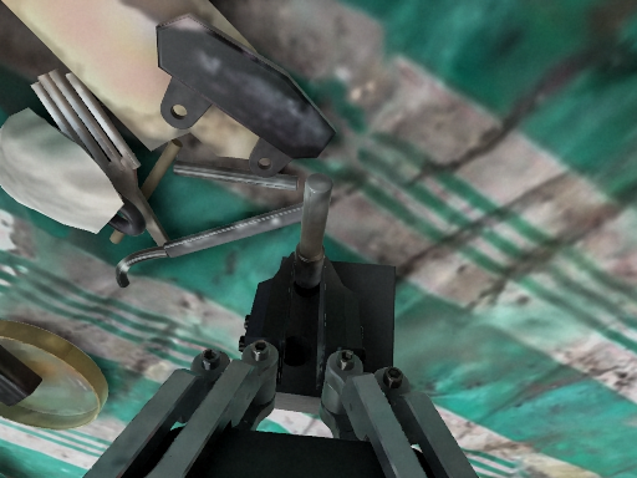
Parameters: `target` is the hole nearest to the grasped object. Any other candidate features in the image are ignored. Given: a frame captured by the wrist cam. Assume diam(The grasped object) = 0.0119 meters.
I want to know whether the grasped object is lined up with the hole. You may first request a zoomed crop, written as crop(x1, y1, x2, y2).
crop(240, 200, 370, 330)
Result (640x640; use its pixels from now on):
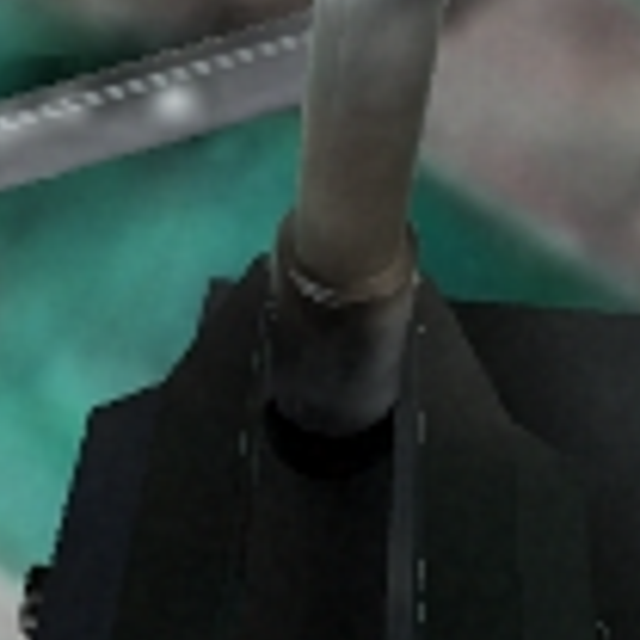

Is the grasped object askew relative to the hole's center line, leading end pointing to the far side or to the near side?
Far side

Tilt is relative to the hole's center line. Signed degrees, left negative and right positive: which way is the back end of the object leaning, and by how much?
+7.4°

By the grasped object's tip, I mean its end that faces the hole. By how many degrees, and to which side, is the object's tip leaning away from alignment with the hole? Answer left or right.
7.4 degrees, left

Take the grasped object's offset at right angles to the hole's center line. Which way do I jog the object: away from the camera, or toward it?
toward

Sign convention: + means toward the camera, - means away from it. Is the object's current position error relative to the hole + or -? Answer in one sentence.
The error is -.

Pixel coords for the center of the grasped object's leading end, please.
[333, 382]

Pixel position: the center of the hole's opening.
[334, 416]

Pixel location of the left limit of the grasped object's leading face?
[268, 389]

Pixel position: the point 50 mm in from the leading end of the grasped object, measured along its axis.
[367, 22]

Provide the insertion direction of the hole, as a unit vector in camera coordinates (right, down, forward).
[0.06, 0.59, 0.80]

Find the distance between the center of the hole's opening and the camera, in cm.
17.3 cm

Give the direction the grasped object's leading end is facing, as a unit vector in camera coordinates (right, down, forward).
[-0.07, 0.58, 0.81]

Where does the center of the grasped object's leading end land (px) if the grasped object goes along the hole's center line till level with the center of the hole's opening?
[336, 394]
